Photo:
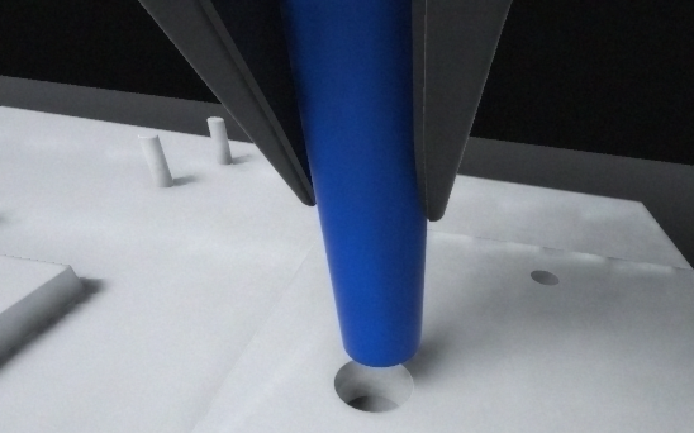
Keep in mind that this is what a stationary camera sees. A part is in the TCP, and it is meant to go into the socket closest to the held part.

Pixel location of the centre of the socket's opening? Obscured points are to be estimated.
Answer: x=374, y=382

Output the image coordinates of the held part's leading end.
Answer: x=382, y=339

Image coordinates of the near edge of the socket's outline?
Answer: x=372, y=411

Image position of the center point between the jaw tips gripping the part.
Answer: x=374, y=175

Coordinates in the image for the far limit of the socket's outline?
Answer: x=376, y=356

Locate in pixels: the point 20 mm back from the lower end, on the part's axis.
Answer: x=376, y=248

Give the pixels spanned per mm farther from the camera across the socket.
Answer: 3.2

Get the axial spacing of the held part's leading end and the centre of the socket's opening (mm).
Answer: 11

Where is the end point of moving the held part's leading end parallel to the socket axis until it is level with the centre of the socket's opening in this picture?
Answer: x=379, y=377

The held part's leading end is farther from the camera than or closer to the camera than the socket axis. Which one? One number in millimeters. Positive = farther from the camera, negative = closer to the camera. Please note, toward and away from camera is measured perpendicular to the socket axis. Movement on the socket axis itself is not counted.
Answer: 2

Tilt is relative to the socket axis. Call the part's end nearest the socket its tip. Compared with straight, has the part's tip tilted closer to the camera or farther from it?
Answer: Farther from the camera.
